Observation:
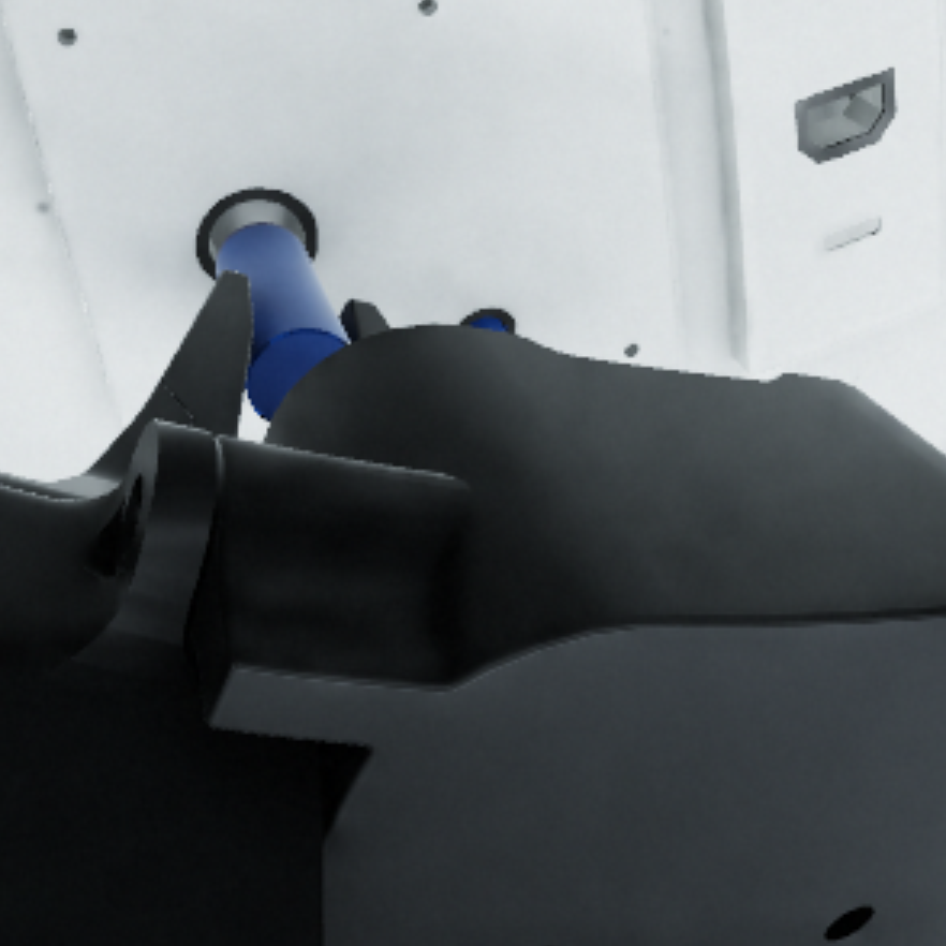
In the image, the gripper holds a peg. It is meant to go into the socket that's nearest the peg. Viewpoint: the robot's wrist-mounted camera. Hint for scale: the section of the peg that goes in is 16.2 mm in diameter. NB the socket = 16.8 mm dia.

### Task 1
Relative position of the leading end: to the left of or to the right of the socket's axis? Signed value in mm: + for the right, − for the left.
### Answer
0.0

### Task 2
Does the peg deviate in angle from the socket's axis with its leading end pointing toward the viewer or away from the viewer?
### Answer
away

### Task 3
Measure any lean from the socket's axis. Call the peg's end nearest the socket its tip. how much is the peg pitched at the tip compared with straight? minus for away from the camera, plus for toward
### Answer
-8.1°

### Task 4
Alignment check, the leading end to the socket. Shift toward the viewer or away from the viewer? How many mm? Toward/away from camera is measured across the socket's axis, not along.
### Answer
2.3 mm toward

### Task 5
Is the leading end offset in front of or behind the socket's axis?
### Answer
behind

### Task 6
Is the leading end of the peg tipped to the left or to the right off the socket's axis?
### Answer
left

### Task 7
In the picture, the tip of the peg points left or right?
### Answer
left

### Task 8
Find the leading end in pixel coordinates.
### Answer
(261, 264)

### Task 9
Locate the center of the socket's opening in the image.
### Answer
(257, 243)

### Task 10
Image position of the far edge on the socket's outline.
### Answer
(264, 283)

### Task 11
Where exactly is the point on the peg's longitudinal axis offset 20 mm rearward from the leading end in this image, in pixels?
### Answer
(276, 304)

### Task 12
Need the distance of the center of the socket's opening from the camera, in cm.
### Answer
21.7 cm

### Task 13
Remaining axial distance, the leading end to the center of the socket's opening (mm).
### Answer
4.0 mm

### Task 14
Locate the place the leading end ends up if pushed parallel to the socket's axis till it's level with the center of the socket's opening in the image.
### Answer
(259, 253)
